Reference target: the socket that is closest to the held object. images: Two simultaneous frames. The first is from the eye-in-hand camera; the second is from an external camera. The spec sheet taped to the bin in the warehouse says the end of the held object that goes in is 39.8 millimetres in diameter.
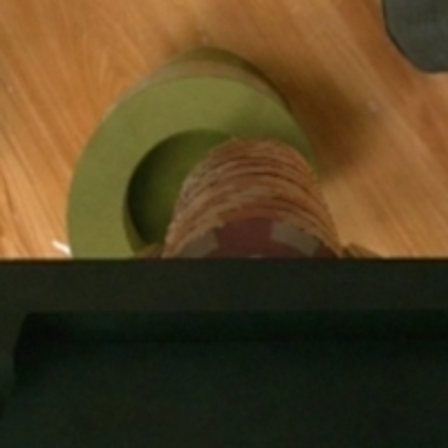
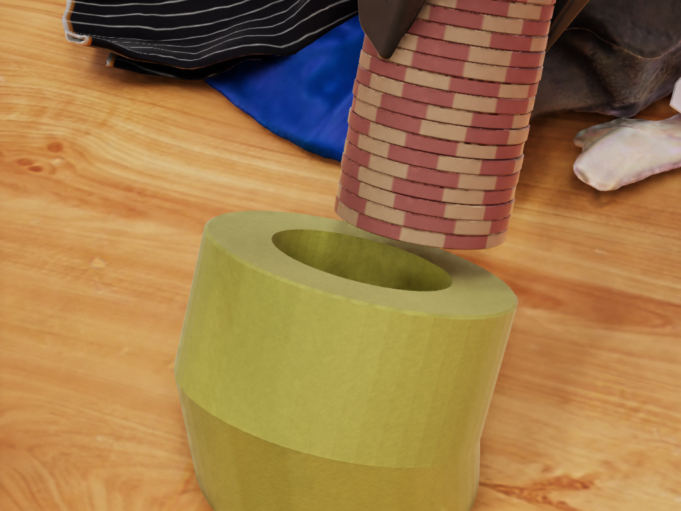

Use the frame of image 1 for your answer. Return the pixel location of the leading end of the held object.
(250, 212)
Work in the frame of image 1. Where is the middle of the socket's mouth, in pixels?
(197, 205)
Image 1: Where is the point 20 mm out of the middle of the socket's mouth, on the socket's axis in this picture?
(198, 231)
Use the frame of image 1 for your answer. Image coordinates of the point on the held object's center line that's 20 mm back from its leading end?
(251, 239)
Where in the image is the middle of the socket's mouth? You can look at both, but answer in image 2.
(362, 258)
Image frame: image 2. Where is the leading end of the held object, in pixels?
(419, 223)
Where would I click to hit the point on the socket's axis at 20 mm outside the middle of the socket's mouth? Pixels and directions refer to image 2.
(383, 172)
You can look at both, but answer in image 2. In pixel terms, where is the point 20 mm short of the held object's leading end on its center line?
(435, 137)
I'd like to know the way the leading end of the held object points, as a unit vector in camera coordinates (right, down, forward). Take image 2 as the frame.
[-0.16, 0.95, 0.27]
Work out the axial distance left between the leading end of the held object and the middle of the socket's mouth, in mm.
9
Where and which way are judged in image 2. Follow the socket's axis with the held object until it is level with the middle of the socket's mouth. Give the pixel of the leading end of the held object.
(410, 260)
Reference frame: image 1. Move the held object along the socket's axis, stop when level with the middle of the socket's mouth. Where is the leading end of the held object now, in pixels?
(248, 201)
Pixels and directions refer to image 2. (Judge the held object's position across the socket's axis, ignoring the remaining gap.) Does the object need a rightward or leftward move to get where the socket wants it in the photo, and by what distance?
Leftward, 10 mm
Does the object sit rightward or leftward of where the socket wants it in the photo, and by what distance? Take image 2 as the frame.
Rightward, 10 mm
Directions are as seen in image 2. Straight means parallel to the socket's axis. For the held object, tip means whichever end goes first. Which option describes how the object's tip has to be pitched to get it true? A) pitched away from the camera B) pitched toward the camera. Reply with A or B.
B
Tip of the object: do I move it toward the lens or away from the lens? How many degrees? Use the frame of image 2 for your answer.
Toward the lens, 2°
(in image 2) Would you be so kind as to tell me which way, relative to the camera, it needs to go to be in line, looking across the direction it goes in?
Toward the camera
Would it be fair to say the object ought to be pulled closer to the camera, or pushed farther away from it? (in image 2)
pulled
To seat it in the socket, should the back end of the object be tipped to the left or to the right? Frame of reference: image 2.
right
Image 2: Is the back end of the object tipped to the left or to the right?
left
